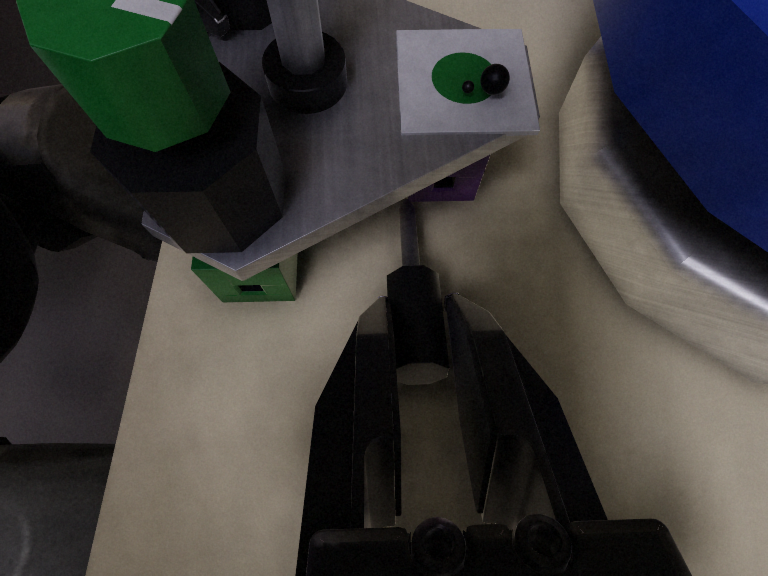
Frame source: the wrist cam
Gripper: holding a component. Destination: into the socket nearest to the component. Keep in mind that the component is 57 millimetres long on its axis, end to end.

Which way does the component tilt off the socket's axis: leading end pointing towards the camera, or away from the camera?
away
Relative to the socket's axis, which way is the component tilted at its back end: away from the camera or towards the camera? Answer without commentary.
towards
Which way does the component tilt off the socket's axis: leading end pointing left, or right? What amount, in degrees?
2° left
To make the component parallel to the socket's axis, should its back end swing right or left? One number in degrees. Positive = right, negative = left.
-2
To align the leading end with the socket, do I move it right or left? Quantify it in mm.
12.1 mm right
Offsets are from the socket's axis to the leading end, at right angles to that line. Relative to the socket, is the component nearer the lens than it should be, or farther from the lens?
Farther
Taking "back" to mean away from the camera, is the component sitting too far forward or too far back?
too far back
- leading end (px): (406,200)
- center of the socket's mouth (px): (444,183)
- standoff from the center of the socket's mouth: 3.9 mm
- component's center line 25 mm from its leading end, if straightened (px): (409,275)
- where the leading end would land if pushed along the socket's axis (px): (405,189)
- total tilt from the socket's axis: 11°
